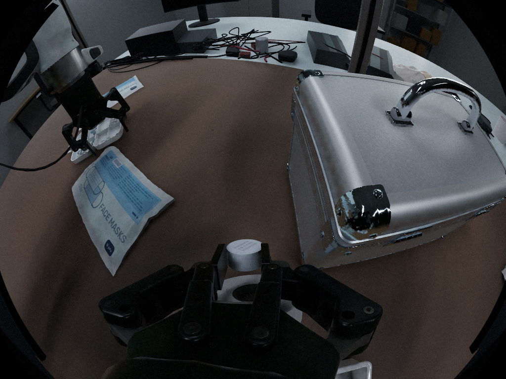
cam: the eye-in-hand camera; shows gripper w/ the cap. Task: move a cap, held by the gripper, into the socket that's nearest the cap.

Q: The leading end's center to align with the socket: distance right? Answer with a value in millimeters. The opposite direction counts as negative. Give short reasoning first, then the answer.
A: Leading end at (246, 262), socket at (253, 292)
Gap along the axis ≈ 29.5 mm
Pushed straight in, it lands at (248, 293)
Its miss has a component of 4.9 px left
Scale that way ≈ 1.14 px/mm
Offset = 4.9 / 1.14 = 4.3 mm
Final answer: 4.3
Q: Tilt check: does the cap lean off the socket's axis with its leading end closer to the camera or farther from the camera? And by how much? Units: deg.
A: farther, 9°
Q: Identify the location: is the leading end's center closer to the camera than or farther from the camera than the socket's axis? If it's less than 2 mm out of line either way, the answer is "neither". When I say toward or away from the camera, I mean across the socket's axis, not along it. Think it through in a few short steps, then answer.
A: Leading end at (246, 262), socket at (253, 292)
Gap along the axis ≈ 29.5 mm
Pushed straight in, it lands at (248, 293)
Its miss has a component of 0.3 px closer to the camera
Scale that way ≈ 0.51 px/mm
Offset = 0.3 / 0.51 = 0.6 mm
Final answer: neither
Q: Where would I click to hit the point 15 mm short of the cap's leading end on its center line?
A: (245, 246)
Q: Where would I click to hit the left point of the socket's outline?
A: (234, 293)
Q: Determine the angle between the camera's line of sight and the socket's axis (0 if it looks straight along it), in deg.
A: 62°
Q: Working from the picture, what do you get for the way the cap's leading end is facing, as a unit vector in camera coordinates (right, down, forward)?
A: [0.05, 0.99, 0.13]
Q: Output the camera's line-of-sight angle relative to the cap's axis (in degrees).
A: 62°
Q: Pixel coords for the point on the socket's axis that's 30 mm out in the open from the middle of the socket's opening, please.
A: (251, 261)
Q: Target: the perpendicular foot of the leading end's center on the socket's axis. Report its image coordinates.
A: (251, 261)
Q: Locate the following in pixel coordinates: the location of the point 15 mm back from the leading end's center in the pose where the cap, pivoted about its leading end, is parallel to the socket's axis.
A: (244, 245)
